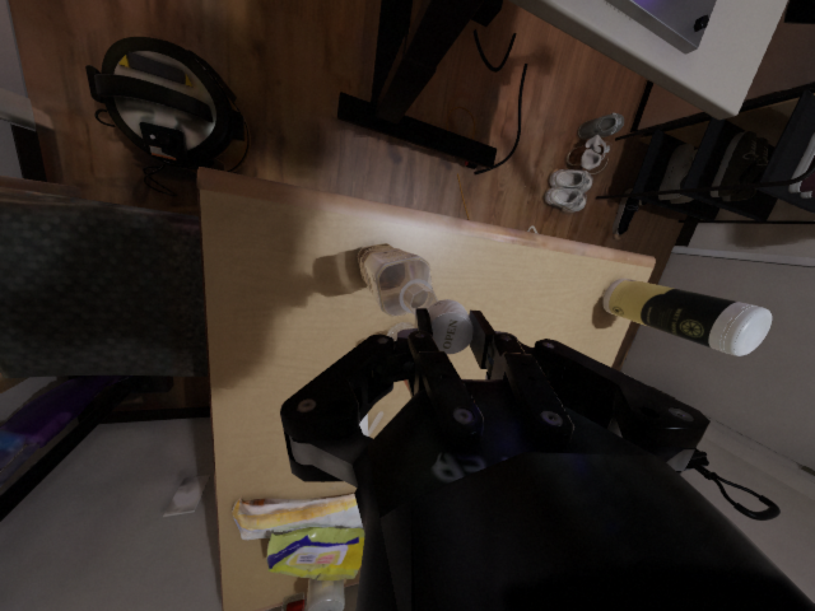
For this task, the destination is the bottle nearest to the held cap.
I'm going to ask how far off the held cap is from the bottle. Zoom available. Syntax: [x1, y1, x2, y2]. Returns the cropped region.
[370, 250, 500, 380]
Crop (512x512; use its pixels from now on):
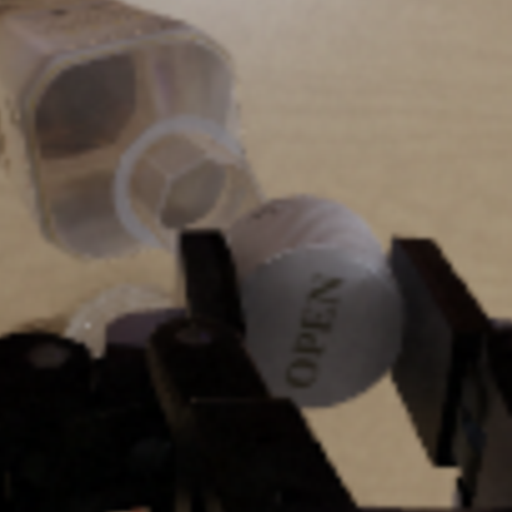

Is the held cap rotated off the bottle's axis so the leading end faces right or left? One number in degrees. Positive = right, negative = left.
+17

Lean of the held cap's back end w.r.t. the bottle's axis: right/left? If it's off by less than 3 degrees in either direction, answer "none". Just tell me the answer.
left

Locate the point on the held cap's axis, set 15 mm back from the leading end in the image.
(308,314)

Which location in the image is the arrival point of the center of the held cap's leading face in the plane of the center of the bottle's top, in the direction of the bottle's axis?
(213,208)

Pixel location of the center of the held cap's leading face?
(295,277)

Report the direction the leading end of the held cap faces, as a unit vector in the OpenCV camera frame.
[0.00, -0.35, 0.94]

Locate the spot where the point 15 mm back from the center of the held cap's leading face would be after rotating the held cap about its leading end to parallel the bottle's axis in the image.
(334,309)

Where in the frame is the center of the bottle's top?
(211,209)
